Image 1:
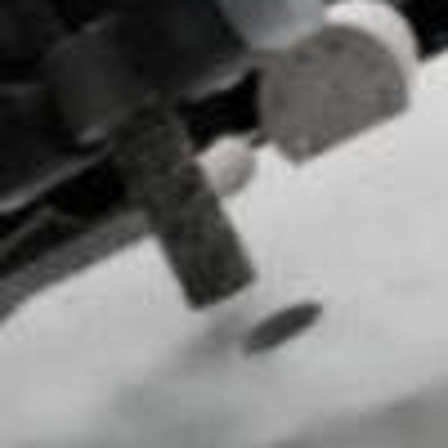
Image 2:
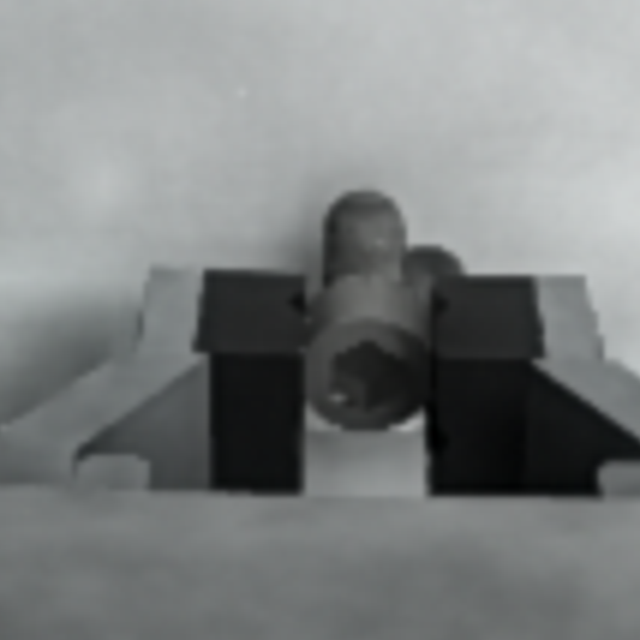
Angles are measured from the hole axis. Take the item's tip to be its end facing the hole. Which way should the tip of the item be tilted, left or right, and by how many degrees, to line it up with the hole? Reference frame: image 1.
Right, 2 degrees
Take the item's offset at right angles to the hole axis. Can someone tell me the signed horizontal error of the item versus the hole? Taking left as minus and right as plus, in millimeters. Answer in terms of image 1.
-3 mm
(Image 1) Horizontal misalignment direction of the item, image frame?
left
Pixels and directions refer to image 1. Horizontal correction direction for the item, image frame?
right
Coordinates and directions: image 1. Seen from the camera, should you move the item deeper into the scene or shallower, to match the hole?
Shallower
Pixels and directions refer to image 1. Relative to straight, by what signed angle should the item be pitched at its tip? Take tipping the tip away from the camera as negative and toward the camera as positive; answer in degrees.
-9°
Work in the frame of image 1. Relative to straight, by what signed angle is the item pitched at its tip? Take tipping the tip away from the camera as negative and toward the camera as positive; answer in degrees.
+9°
